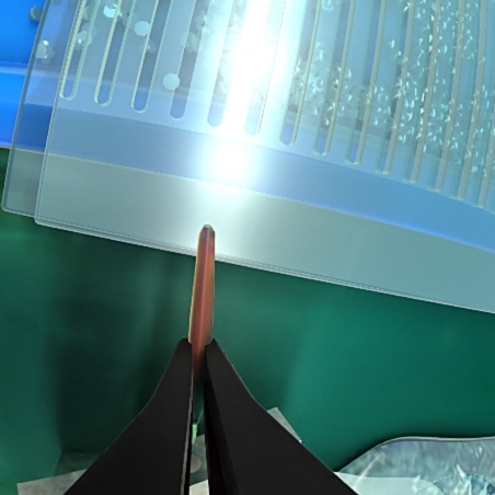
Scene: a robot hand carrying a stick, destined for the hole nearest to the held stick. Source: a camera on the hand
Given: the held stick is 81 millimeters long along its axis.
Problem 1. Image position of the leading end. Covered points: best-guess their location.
[192, 442]
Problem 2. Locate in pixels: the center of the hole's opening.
[189, 463]
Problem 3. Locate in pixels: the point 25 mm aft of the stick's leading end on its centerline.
[196, 397]
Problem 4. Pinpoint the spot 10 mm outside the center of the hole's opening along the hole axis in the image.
[191, 449]
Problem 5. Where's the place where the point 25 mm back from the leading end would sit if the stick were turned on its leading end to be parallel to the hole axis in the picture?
[196, 399]
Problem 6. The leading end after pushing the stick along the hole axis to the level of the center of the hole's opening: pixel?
[191, 452]
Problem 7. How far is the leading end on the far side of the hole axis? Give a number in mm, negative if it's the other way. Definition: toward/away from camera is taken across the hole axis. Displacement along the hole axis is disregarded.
4.8
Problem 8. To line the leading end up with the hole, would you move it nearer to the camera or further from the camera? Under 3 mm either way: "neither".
nearer
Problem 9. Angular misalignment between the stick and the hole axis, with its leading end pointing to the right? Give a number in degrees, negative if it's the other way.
0
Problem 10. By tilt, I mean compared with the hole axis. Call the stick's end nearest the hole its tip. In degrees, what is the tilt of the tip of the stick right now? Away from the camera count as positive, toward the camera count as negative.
-2°
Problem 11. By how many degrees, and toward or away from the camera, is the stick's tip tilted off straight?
2 degrees, toward the camera.
